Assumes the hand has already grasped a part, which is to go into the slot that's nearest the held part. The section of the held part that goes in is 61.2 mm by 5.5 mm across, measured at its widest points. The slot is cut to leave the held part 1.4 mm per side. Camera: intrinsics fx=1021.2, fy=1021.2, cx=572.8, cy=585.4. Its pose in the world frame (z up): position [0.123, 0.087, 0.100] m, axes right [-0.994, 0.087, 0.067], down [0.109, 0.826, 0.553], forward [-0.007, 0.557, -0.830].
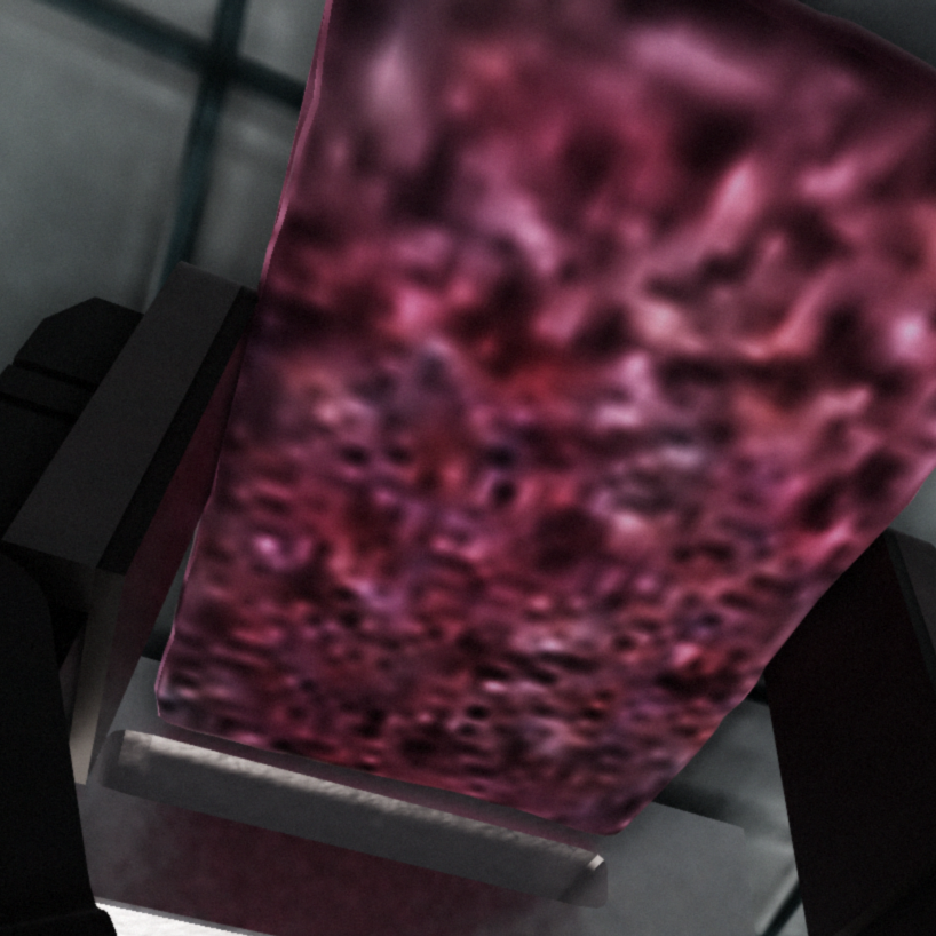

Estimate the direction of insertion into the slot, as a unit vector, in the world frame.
[0.48, 0.85, -0.21]
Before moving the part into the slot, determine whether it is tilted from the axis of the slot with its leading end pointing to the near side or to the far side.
near side
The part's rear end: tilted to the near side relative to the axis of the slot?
no
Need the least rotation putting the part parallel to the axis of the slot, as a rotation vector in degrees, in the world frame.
[-2, 1, 0]
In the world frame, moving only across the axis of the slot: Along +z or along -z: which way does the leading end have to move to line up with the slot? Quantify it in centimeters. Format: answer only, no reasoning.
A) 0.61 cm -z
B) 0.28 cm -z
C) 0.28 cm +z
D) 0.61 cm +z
D
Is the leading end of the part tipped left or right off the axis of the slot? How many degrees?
1° right
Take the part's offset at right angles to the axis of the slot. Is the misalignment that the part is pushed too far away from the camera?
Yes
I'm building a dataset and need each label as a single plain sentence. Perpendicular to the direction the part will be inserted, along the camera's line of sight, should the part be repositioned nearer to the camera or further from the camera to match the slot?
It should be repositioned nearer to the camera.
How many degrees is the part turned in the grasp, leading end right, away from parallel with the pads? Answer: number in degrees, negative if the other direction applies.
-1
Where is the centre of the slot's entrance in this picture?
(371, 823)
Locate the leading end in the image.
(401, 773)
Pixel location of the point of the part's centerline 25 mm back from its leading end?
(471, 649)
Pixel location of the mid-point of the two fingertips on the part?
(550, 498)
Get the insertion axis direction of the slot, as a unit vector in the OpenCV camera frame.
[-0.42, 0.64, 0.65]
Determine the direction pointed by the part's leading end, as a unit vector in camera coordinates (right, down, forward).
[-0.41, 0.66, 0.62]
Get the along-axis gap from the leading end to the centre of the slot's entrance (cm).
0.26
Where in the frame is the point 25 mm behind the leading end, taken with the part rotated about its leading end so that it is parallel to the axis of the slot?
(472, 655)
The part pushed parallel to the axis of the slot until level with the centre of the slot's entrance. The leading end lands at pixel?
(395, 784)
